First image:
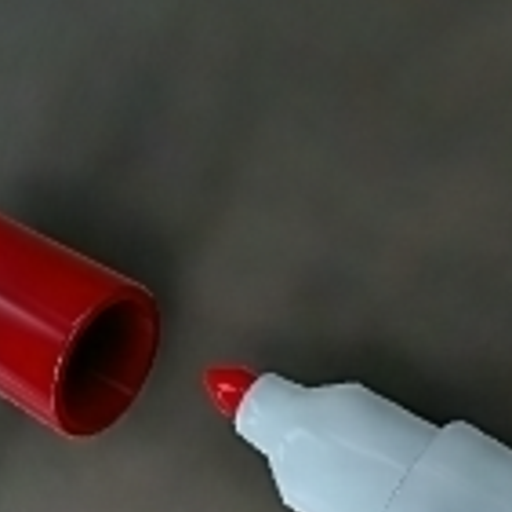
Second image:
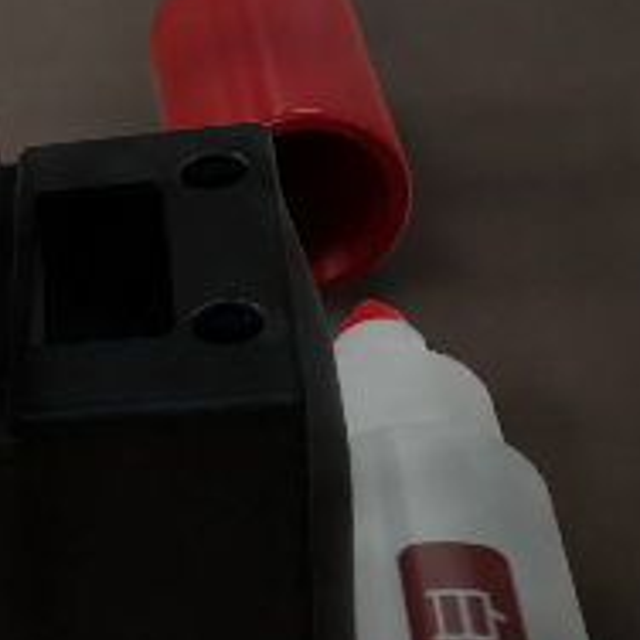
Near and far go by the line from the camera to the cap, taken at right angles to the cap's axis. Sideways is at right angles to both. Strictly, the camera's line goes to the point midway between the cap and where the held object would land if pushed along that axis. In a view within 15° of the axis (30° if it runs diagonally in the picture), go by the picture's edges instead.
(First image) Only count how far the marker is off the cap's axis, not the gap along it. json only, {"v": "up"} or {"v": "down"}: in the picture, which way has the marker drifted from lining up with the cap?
{"v": "up"}

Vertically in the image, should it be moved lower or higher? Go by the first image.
Lower

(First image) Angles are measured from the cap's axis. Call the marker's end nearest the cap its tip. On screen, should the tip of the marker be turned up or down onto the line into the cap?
down
